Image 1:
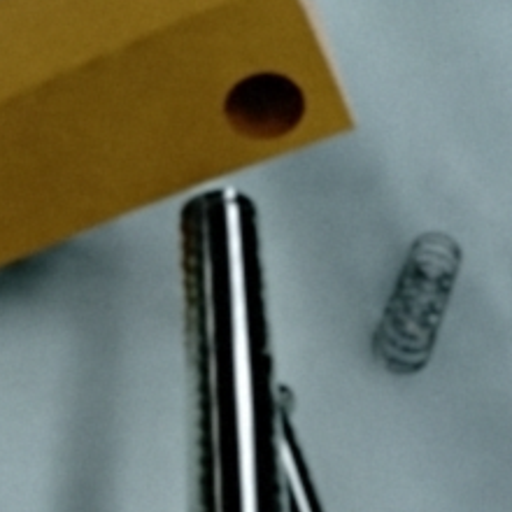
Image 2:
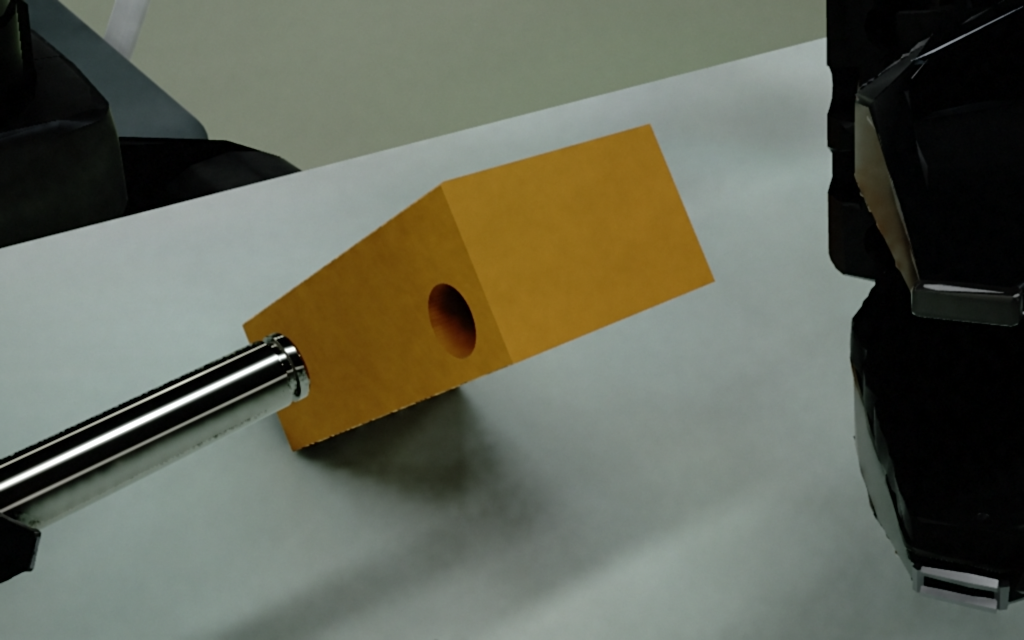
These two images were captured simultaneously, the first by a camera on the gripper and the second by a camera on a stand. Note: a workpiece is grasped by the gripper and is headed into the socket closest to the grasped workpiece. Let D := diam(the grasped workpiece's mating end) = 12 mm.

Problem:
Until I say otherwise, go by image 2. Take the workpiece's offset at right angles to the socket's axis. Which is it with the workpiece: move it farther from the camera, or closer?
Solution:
Move it closer to the camera, 9 mm.

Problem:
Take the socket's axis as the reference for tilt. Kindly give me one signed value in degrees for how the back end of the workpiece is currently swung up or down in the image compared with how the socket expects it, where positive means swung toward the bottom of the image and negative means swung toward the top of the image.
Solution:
+6°

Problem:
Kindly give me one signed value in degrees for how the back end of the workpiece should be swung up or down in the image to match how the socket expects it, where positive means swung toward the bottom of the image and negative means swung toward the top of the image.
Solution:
-6°

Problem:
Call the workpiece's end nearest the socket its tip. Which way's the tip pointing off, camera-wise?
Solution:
Toward the camera.

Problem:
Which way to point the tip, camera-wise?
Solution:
Away from the camera.

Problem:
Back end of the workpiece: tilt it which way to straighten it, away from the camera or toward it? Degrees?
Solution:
Toward the camera, 2°

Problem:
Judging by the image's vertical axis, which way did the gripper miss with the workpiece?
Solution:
Up

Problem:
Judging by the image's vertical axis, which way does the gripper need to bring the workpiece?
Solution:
Down

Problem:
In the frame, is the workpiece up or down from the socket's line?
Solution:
It's up from the line in the frame.
